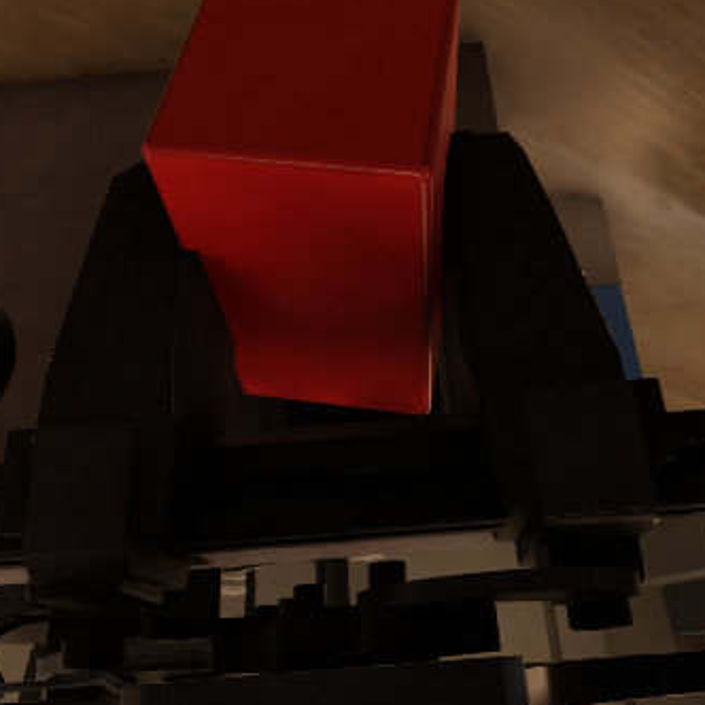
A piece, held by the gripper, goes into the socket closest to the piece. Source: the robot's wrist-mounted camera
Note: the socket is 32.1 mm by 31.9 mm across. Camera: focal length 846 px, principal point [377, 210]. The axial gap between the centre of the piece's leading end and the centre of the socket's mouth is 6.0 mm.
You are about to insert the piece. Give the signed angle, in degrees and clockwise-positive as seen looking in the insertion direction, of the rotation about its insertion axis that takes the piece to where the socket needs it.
-12°

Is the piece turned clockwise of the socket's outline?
Yes.

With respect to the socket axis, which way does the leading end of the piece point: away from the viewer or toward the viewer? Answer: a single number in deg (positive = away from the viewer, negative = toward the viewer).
-5

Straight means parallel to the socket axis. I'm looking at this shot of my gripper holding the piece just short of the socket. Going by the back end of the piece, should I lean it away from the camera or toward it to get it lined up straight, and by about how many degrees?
Toward the camera, 5°

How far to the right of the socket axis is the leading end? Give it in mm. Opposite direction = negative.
0.2

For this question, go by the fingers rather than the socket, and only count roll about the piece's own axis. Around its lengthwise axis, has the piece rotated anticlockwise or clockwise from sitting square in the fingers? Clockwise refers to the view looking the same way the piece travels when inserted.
Clockwise

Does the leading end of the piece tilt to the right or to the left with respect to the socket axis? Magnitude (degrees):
Left, 1°

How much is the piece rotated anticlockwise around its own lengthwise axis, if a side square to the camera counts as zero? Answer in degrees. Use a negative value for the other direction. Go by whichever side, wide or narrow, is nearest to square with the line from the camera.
-17

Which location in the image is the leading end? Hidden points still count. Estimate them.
[350, 322]

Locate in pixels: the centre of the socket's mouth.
[351, 333]

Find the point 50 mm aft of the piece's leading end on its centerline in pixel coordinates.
[319, 123]

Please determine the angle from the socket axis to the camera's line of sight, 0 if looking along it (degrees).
23°

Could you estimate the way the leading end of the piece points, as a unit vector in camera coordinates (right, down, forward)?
[0.05, 0.59, 0.81]

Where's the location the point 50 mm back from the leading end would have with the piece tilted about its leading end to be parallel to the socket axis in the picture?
[317, 154]

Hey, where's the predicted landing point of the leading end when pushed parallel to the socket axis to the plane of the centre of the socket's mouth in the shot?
[352, 335]
